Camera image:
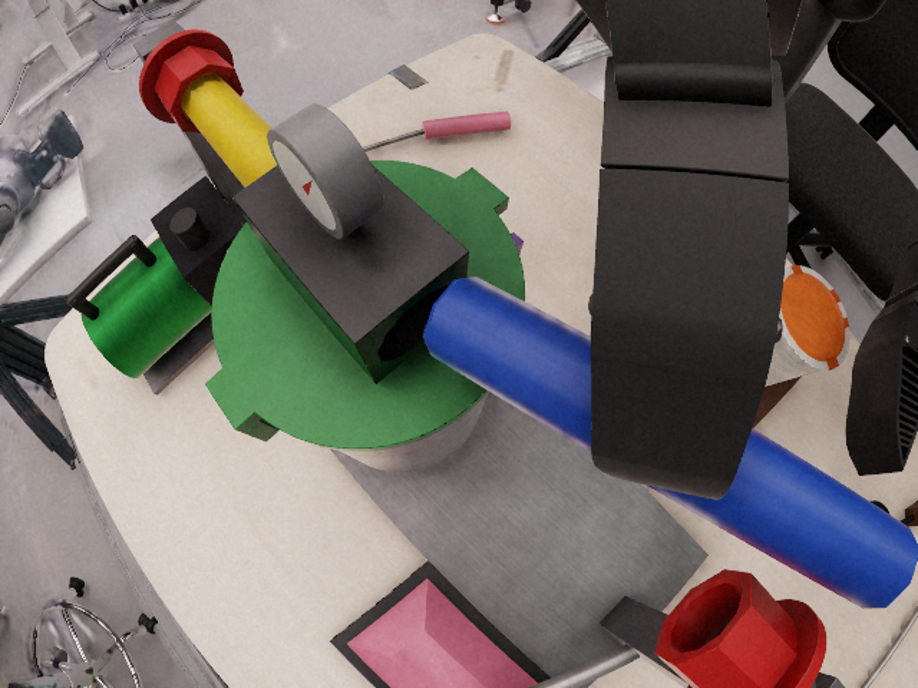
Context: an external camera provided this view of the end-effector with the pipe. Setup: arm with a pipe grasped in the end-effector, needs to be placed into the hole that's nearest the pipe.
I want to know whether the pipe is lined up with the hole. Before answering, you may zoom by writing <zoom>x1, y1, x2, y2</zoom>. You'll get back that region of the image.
<zoom>310, 110, 730, 530</zoom>
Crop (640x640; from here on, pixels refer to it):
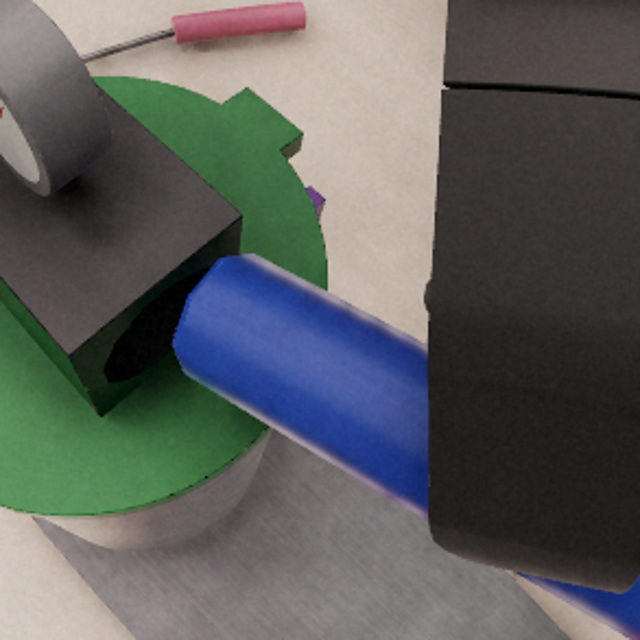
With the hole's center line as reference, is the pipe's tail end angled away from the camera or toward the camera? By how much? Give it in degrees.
toward, 8°
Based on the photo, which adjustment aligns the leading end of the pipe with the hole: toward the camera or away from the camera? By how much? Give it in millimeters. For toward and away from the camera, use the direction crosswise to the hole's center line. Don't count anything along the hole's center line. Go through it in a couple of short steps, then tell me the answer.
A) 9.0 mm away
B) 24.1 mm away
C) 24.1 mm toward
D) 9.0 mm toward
Leading end at (211, 309), hole at (164, 326)
Gap along the axis ≈ 6.9 mm
Pushed straight in, it lands at (185, 283)
Its miss has a component of 16.4 px toward the camera
Scale that way ≈ 1.83 px/mm
Offset = 16.4 / 1.83 = 9.0 mm
Answer: A
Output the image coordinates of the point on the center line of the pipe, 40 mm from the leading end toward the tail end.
(417, 426)
